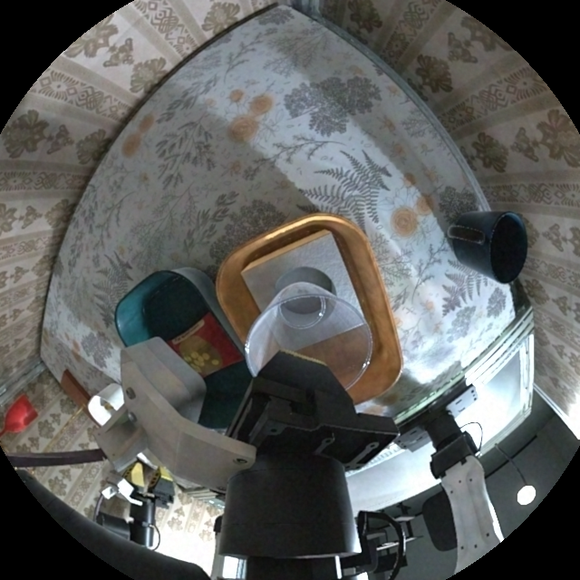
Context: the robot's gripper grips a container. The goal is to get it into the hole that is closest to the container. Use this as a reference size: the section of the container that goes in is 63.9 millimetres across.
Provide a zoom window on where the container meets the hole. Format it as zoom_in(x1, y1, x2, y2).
zoom_in(210, 210, 400, 400)
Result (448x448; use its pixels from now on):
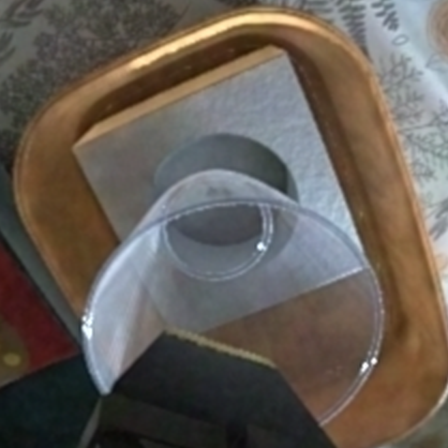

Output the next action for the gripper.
Swing the container's tail end 3 degrees left and 3 degrees farther from the camera, pivoting on its leading end. Move the container 3.7 mm right and 6.4 mm closer to the camera. Then push it straight in.
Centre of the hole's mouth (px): (223, 209)
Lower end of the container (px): (215, 226)
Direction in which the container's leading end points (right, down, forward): [-0.01, -0.26, 0.97]

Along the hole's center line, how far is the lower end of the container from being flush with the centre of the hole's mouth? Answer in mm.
Can't tell exactly from this far: roughly 0 to 22 mm. A closer look would help.
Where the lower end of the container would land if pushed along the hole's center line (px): (215, 222)
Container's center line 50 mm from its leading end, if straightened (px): (215, 280)
